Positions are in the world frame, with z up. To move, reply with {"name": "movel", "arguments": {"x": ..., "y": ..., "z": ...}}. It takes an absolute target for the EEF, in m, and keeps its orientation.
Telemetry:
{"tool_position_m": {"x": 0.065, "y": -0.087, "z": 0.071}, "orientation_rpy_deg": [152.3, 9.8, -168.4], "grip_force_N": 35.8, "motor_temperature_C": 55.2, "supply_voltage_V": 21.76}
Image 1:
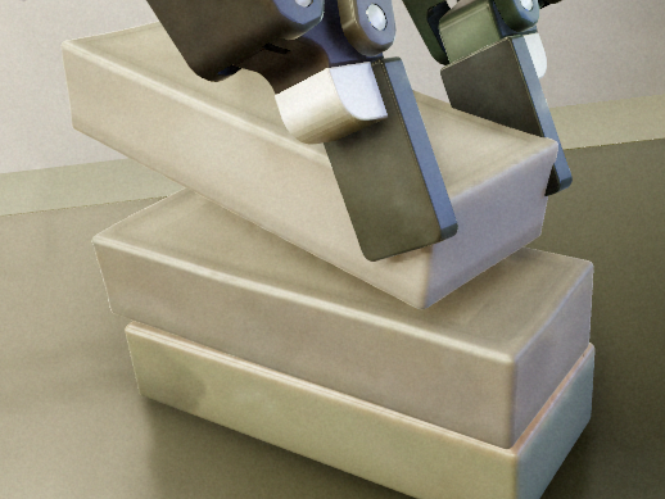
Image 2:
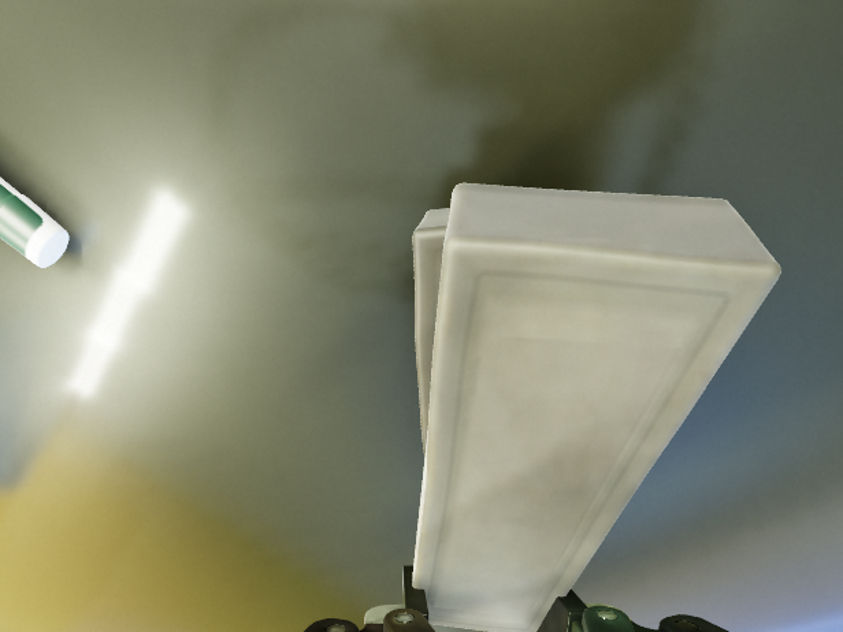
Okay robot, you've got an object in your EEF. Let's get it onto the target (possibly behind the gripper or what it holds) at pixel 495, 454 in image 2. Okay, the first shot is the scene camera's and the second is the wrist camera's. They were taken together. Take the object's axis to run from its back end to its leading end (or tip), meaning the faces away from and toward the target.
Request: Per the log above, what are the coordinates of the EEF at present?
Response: {"x": 0.065, "y": -0.087, "z": 0.071}
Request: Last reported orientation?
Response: [152.3, 9.8, -168.4]
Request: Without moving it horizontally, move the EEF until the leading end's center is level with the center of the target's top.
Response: {"name": "movel", "arguments": {"x": 0.065, "y": -0.087, "z": 0.055}}
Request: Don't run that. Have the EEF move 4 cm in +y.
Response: {"name": "movel", "arguments": {"x": 0.065, "y": -0.047, "z": 0.071}}
